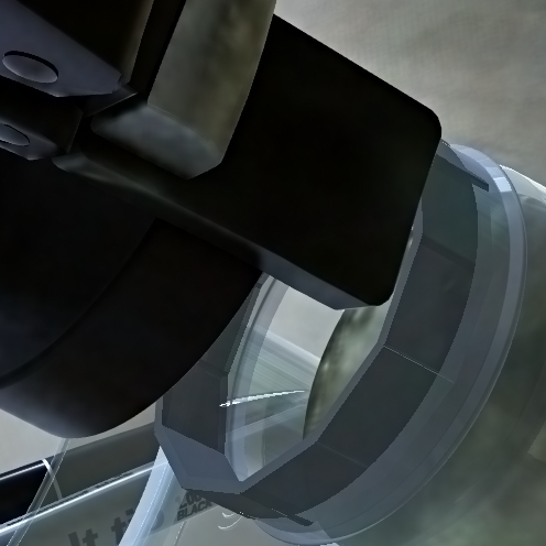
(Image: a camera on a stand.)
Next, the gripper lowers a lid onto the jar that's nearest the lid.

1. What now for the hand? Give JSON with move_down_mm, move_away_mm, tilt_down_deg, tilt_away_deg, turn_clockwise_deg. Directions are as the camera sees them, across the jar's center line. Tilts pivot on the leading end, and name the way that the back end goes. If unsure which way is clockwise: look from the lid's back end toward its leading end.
{"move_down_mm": 0.6, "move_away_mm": -9.3, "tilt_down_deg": 2, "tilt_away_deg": -1, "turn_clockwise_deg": 0}
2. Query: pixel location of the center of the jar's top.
(280, 294)
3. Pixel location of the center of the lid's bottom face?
(165, 227)
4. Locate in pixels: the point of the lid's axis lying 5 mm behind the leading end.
(128, 205)
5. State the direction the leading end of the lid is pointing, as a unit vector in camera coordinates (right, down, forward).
[0.78, 0.46, 0.43]
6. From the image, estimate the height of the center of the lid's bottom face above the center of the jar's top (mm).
11 mm
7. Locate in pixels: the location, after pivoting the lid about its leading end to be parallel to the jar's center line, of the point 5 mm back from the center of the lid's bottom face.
(128, 207)
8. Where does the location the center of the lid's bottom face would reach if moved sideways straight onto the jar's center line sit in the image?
(196, 250)
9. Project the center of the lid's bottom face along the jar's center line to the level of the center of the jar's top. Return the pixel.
(247, 270)
